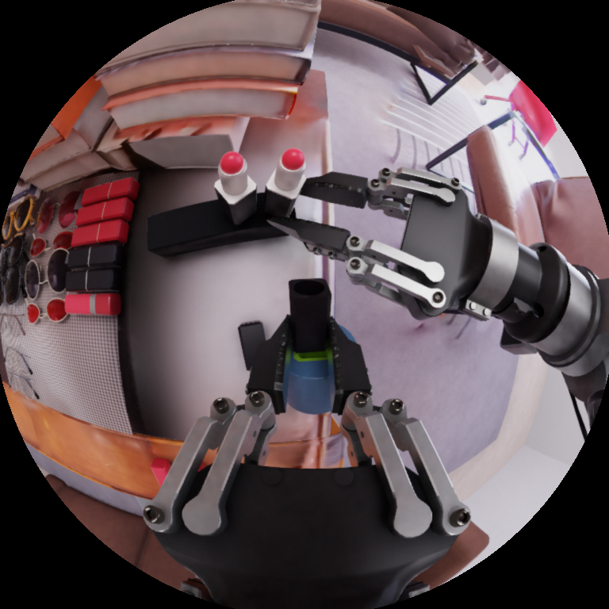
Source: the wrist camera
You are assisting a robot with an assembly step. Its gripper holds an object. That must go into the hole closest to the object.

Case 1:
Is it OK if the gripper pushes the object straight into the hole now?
Not yet. Roll the object 3° clockwise, as seen from its rear end. Move the object 0.38 cm right. Then push it straight in.

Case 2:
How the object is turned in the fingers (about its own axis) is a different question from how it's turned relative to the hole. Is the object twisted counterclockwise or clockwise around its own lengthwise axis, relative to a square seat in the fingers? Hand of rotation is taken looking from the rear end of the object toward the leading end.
Counterclockwise

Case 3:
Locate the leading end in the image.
[308, 342]

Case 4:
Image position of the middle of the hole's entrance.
[315, 344]

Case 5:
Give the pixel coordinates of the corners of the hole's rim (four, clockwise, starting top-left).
[297, 333], [330, 331], [335, 356], [297, 358]

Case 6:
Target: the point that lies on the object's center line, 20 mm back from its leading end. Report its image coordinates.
[308, 316]

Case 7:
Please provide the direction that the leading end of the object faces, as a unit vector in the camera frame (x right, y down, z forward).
[0.01, 0.84, 0.54]

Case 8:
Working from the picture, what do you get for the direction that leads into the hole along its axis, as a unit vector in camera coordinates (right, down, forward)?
[0.03, 0.83, 0.56]

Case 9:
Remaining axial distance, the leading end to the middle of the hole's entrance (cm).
0.15 cm

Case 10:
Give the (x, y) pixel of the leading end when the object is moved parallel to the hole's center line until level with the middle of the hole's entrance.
[308, 344]
